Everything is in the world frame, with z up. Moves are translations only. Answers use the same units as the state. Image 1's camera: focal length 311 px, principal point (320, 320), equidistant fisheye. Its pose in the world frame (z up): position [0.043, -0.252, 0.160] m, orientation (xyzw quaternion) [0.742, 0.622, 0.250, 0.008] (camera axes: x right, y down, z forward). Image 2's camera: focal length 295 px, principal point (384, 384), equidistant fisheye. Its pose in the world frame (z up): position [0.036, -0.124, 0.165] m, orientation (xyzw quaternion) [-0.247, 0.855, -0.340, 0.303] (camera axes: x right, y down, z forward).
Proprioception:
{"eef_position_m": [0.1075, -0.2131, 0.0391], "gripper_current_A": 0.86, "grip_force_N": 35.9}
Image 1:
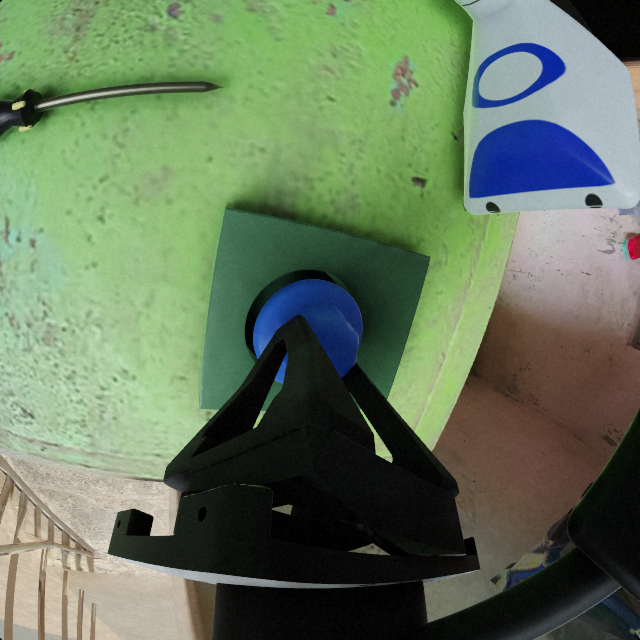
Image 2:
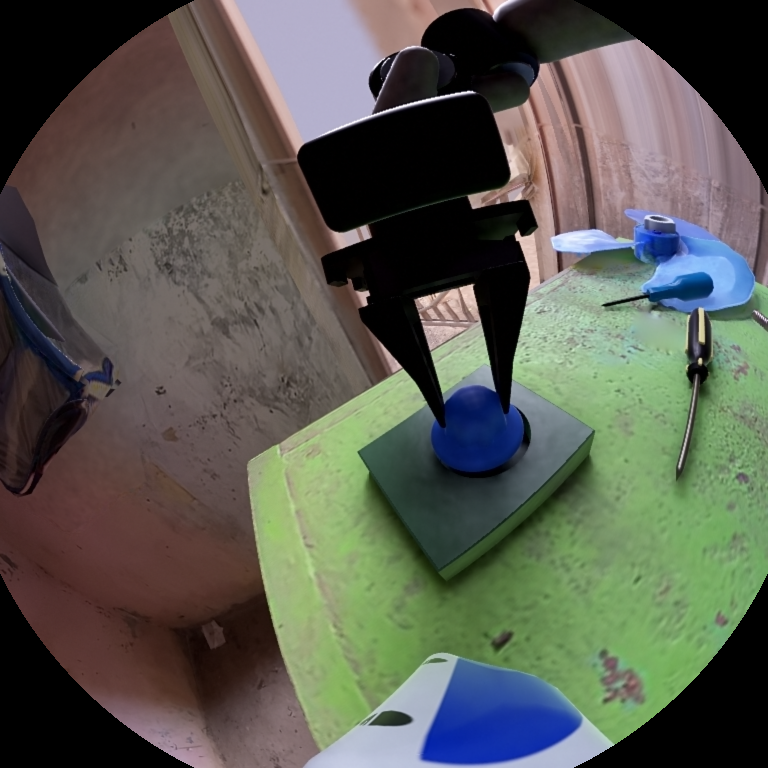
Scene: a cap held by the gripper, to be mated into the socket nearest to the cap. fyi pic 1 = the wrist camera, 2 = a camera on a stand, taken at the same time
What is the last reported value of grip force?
35.9 N
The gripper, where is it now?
[0.1075, -0.2131, 0.0391]
